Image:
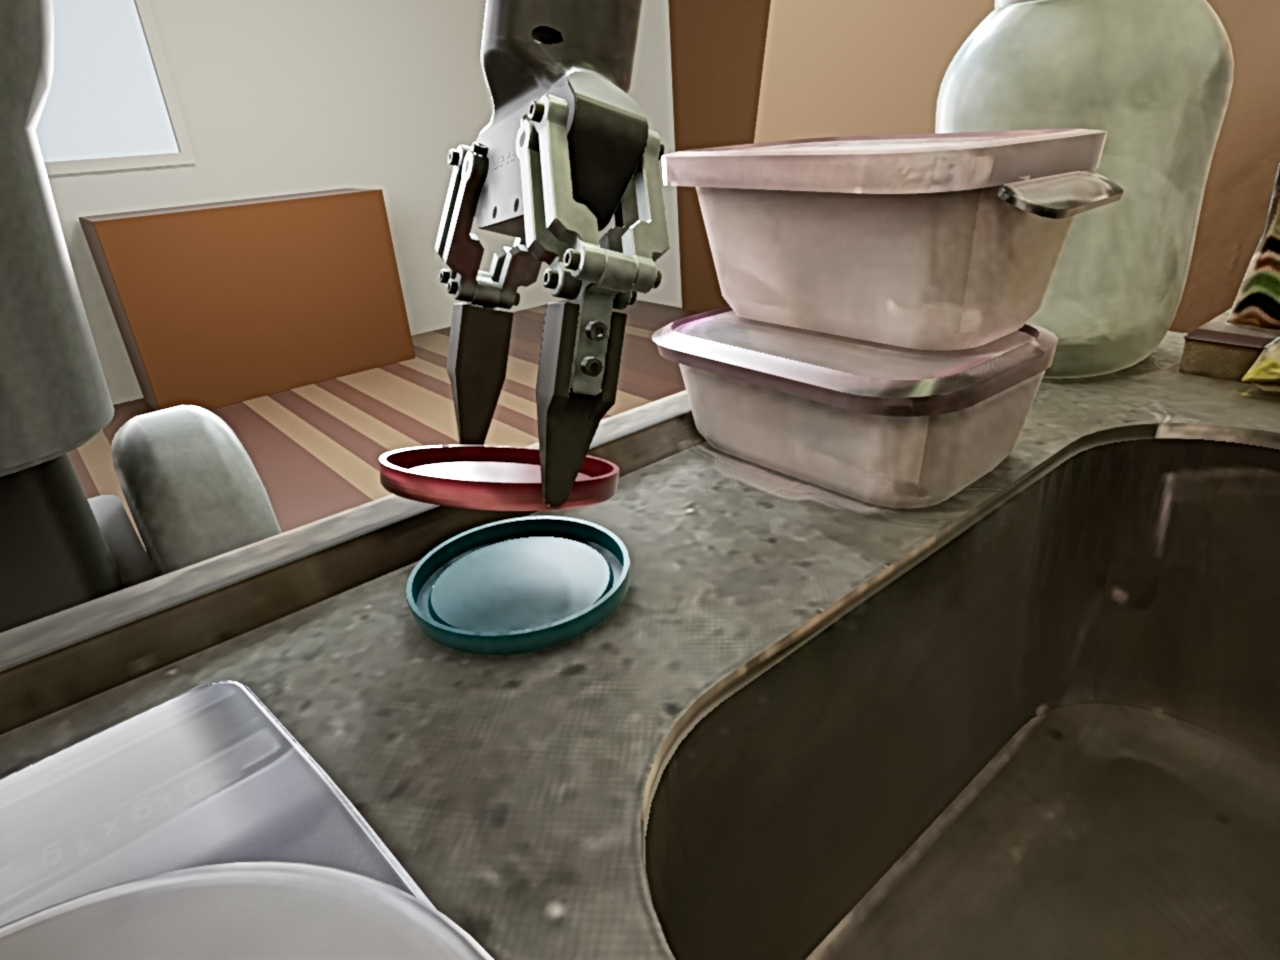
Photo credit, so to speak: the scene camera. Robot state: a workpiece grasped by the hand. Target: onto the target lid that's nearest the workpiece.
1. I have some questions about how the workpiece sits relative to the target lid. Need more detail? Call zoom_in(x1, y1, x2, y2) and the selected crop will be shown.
zoom_in(350, 290, 830, 770)
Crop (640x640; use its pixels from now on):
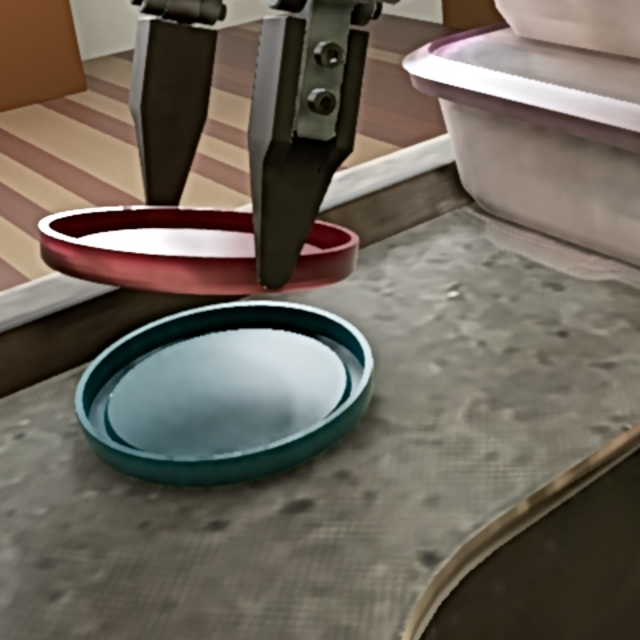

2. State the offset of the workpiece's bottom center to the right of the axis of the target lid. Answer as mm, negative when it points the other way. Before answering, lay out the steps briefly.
Bottom at (202, 262), target lid at (225, 371)
Gap along the axis ≈ 33.5 mm
Pushed straight on, it lands at (219, 371)
Its miss has a component of 6.0 px left
Scale that way ≈ 3.68 px/mm
Offset = 6.0 / 3.68 = 1.6 mm
Answer: -1.6

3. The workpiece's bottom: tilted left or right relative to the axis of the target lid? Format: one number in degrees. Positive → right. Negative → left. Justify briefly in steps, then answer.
Bottom at (202, 262)
10 mm back along its center line: (203, 224)
If it were straight, that would be at (196, 227)
The difference has a component of 7.6 px right
At about 3.92 px/mm, that's 7.6 / 3.92 = 1.9 mm
Its rear end leans asin(1.9 / 10) = 11° that way, so its bottom points left
Answer: -11

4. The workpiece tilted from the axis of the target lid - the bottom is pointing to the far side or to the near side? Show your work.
Bottom at (202, 262)
10 mm back along its center line: (203, 224)
If it were straight, that would be at (196, 227)
The difference has a component of 3.4 px to the far side
At about 1.47 px/mm, that's 3.4 / 1.47 = 2.3 mm
Its rear end leans asin(2.3 / 10) = 13° that way, so its bottom points to the near side
Answer: near side

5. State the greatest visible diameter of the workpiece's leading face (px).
314 px

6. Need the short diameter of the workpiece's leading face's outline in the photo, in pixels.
57 px

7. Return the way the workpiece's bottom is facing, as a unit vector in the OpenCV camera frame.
[-0.07, 0.98, 0.16]
